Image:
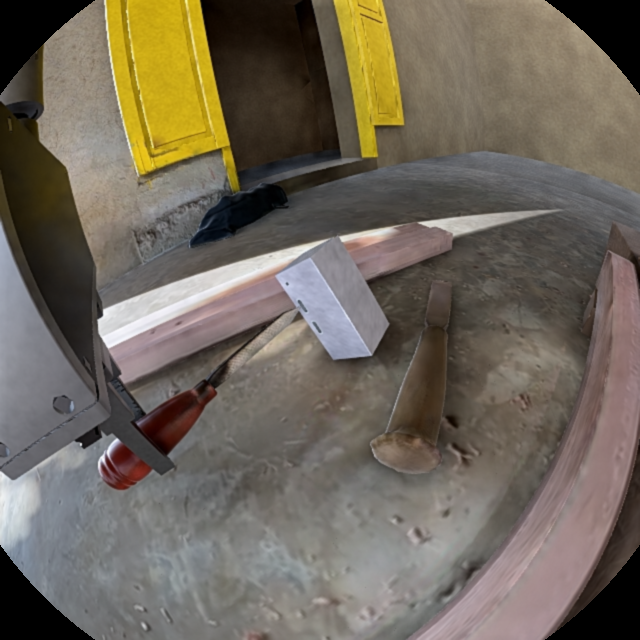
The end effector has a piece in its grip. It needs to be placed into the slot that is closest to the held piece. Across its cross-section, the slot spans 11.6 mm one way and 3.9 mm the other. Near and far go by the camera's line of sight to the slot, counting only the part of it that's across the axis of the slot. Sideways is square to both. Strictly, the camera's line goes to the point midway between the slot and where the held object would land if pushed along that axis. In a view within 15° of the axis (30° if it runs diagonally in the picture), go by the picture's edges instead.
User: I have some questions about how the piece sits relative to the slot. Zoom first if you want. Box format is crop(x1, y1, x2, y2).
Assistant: crop(230, 280, 330, 380)
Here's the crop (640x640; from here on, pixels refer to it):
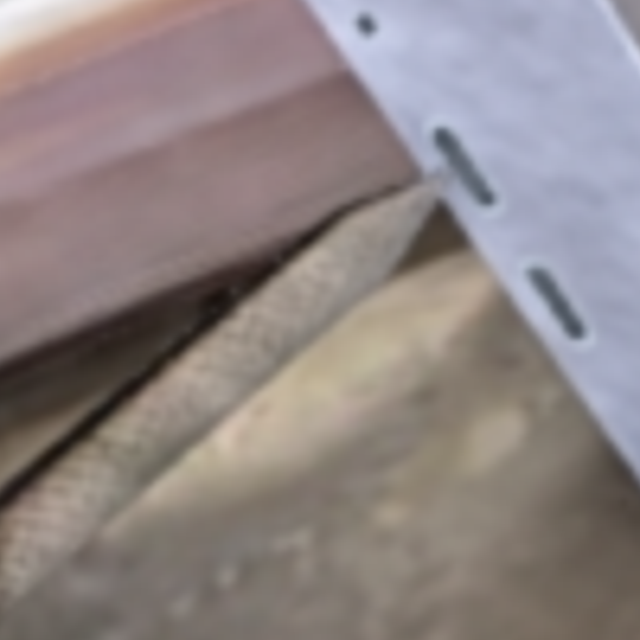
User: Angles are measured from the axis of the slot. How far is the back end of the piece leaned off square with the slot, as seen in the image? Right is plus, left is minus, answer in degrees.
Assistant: -6°
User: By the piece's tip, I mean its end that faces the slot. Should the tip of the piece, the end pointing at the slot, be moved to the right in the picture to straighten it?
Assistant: No
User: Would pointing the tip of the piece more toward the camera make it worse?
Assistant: Yes
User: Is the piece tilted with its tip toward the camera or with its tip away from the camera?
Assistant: It's tilted 14° with its tip toward the camera.
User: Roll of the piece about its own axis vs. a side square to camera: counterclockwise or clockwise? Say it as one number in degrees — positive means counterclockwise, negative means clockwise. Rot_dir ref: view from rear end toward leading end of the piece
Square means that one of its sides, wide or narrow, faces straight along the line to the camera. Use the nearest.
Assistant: -30
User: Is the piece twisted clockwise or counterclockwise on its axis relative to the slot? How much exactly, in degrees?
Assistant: clockwise, 15°
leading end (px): [446, 173]
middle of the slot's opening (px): [464, 168]
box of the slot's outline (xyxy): [432, 128, 495, 206]
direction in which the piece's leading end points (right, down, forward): [0.68, -0.61, 0.42]
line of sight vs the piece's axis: 67°
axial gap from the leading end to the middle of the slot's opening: 1.7 mm
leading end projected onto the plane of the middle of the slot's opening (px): [453, 165]
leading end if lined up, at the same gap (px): [456, 175]
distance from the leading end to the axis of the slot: 1.6 mm
